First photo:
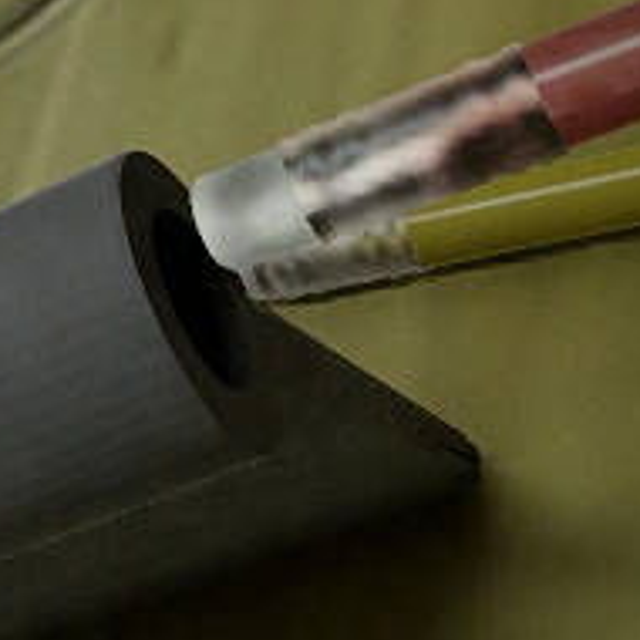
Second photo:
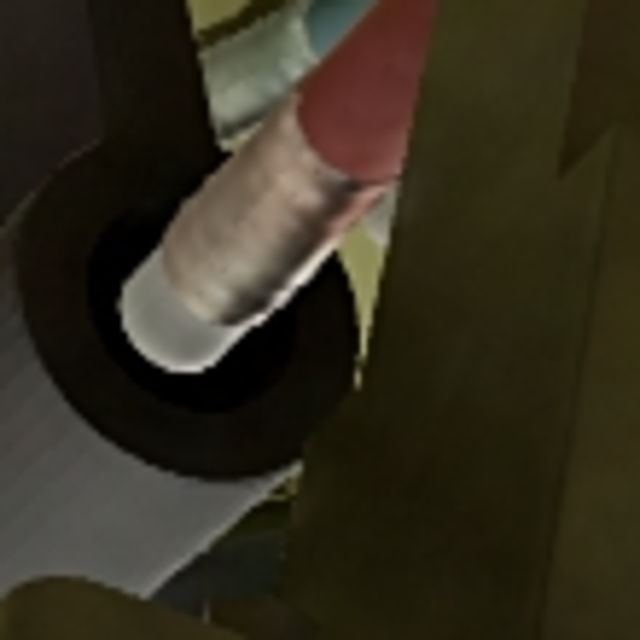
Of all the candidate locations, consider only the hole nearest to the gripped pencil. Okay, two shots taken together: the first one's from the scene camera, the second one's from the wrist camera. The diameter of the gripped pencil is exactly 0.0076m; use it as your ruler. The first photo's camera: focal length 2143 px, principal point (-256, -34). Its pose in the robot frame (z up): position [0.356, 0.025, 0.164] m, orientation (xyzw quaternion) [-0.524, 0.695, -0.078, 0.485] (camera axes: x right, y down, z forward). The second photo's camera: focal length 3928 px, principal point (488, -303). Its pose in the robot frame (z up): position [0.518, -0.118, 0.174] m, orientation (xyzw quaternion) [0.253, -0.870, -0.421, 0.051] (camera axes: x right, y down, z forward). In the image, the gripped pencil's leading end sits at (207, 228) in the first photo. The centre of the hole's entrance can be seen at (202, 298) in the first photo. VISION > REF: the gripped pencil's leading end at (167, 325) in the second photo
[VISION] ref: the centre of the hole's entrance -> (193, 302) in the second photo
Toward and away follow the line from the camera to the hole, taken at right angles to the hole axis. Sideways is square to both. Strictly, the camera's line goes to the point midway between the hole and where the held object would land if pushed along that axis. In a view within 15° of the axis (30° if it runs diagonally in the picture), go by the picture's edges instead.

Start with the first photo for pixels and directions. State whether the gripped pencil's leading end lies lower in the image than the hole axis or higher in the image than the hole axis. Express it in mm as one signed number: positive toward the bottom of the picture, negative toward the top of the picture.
-4.1
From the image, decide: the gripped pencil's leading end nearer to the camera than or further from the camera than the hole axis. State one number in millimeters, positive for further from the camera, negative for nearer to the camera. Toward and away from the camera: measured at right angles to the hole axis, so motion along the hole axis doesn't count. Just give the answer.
-1.2
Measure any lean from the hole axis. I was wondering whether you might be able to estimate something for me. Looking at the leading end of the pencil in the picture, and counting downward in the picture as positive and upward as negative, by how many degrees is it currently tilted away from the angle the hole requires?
-2.4°
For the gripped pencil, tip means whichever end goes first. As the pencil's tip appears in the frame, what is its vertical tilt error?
Tip tilted up
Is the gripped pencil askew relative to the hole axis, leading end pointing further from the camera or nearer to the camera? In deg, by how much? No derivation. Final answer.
nearer, 3.0 degrees
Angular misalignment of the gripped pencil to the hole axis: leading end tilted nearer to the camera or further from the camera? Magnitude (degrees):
nearer, 3.0 degrees
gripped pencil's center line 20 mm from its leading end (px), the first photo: (500, 115)
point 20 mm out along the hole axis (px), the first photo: (484, 179)
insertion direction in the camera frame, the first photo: [-0.80, 0.44, 0.40]
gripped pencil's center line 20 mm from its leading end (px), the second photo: (331, 149)
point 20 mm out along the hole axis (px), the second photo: (353, 150)
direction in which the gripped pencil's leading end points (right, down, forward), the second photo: [-0.49, 0.57, 0.66]
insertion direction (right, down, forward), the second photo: [-0.48, 0.52, 0.71]
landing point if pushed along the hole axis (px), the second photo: (147, 344)
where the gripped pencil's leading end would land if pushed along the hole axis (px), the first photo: (171, 244)
